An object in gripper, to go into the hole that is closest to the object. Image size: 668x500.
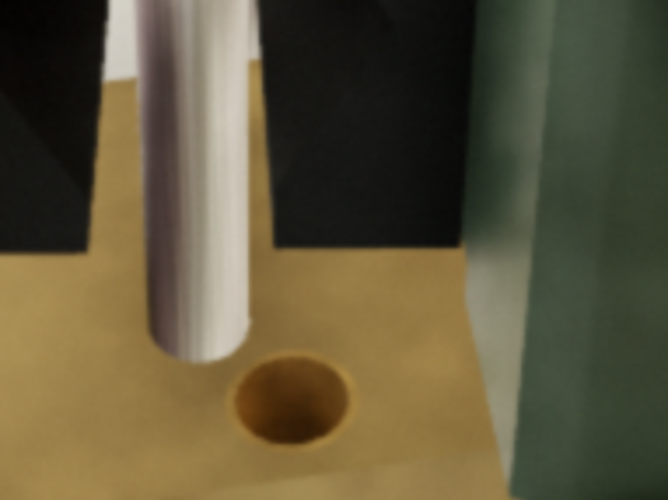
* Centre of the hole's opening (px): [291, 399]
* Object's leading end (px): [198, 327]
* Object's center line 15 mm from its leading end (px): [194, 181]
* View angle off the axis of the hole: 44°
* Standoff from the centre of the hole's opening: 0.0077 m
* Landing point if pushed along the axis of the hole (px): [208, 397]
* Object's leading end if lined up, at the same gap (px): [283, 329]

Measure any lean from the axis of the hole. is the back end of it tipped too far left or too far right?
right

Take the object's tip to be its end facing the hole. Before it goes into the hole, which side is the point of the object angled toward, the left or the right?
It's angled toward the left.

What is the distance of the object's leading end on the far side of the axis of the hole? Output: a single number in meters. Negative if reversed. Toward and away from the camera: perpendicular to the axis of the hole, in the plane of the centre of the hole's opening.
0.0014
